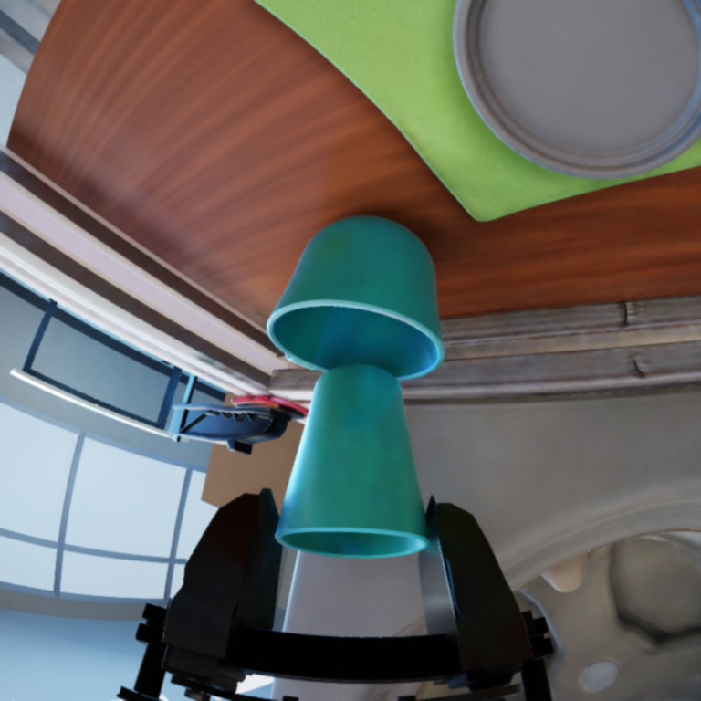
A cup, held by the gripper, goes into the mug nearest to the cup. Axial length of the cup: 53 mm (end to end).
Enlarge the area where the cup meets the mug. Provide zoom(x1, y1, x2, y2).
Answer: zoom(180, 240, 540, 600)
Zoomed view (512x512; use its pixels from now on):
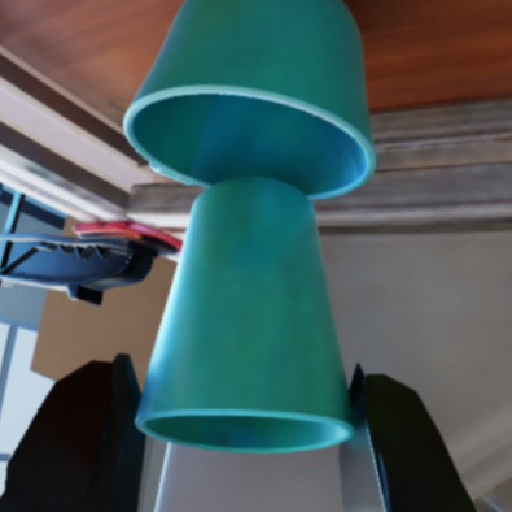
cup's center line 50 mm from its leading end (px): (245, 421)
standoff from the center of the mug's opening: 9.7 mm
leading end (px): (253, 214)
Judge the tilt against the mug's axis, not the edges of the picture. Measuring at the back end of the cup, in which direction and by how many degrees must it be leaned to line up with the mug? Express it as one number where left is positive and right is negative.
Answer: +6°
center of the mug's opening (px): (247, 157)
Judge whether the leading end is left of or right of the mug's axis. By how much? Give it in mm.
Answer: right, 3.8 mm
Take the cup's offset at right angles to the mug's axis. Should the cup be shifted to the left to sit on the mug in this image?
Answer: Yes
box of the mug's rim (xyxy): [130, 95, 366, 198]
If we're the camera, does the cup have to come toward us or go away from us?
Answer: toward us
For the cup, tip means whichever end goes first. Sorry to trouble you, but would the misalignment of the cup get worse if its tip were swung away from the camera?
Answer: Yes
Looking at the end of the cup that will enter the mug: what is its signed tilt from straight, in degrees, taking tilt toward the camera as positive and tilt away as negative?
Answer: -20°
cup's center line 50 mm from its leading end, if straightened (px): (216, 421)
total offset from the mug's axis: 11.9 mm
